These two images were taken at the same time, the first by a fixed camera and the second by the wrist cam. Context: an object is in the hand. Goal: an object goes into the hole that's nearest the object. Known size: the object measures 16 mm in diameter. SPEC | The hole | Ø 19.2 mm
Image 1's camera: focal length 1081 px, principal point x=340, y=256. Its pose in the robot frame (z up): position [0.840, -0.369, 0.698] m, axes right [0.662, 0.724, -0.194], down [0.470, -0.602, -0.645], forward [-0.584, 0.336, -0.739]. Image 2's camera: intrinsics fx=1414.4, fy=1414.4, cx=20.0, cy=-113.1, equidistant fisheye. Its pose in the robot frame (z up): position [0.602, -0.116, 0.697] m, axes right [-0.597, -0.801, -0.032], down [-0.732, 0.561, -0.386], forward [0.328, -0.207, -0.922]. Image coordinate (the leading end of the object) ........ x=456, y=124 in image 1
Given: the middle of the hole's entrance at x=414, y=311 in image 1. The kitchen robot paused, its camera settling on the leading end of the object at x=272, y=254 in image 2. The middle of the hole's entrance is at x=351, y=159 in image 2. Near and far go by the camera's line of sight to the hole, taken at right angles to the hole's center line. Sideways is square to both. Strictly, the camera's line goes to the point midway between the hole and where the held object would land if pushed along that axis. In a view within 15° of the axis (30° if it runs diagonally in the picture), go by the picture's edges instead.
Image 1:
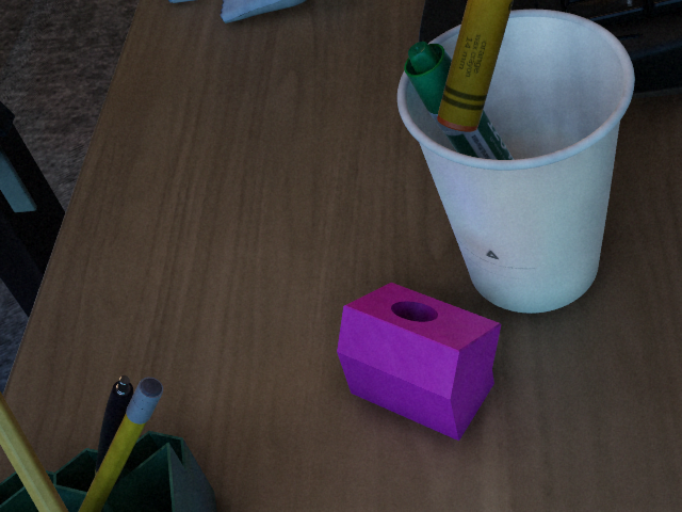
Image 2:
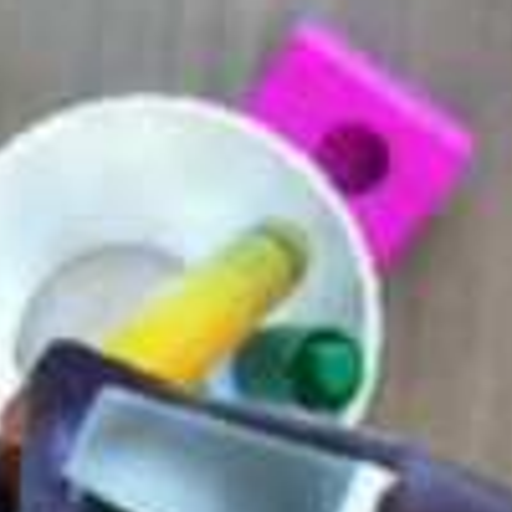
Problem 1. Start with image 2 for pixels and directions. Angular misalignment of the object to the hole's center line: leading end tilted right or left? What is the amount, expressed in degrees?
6 deg right
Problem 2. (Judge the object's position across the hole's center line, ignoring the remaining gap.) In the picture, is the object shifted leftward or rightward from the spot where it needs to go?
It's shifted leftward.
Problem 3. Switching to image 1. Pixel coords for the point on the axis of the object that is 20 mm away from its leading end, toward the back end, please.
x=470, y=74
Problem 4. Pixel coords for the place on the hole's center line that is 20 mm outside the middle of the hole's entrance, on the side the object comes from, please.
x=422, y=265
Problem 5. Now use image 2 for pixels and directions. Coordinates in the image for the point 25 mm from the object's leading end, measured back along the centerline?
x=234, y=288
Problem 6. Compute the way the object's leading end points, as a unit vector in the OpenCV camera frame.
[0.44, 0.00, 0.90]
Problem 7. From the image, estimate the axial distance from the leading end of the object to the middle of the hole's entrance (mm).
78.8
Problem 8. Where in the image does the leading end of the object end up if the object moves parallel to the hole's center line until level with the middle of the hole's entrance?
x=337, y=154
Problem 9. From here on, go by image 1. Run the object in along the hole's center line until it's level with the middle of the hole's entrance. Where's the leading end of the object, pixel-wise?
x=423, y=313
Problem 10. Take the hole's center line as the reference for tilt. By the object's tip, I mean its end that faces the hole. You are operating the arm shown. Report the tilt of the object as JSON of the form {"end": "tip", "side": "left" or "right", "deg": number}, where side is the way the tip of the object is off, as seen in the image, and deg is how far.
{"end": "tip", "side": "left", "deg": 5}
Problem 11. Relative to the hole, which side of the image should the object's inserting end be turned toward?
Right
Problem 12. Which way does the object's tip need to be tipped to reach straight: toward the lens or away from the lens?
Toward the lens, by 3°.
